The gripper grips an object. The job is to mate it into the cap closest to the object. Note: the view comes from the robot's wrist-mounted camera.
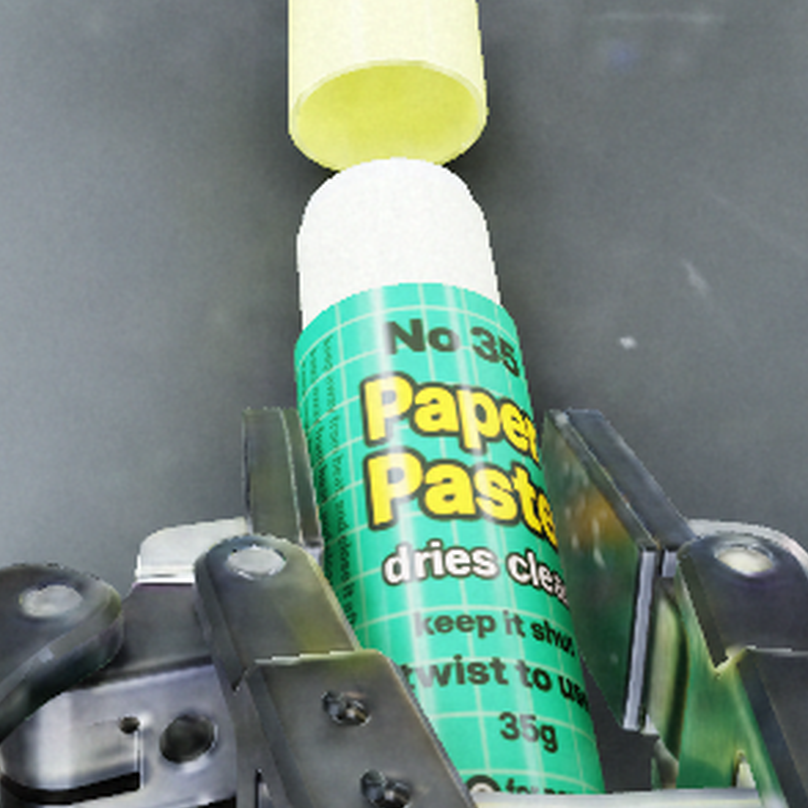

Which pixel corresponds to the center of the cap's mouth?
(387, 121)
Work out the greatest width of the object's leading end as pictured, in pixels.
170
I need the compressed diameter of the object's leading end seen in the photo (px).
112
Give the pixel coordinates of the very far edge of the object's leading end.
(391, 268)
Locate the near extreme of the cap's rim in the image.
(384, 64)
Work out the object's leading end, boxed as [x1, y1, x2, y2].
[303, 155, 472, 269]
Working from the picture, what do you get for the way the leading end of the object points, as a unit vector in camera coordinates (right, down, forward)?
[-0.01, -0.78, 0.62]
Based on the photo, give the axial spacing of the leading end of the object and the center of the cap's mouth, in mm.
18.2
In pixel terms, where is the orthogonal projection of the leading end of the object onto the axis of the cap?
(392, 221)
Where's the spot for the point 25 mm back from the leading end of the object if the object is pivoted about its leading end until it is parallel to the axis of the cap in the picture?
(395, 369)
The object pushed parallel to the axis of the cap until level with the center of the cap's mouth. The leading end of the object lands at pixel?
(382, 114)
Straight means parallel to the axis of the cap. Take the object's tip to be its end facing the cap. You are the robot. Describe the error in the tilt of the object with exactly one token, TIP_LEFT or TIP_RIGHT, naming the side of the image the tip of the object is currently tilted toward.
TIP_LEFT
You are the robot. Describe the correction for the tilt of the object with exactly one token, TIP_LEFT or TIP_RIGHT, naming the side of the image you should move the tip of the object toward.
TIP_RIGHT
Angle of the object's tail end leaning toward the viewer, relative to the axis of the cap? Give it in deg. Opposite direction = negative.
9
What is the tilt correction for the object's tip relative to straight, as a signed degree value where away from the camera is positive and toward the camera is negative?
-9°
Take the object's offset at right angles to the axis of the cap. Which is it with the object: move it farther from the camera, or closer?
Move it farther from the camera, 2.0 mm.
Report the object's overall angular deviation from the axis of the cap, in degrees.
10
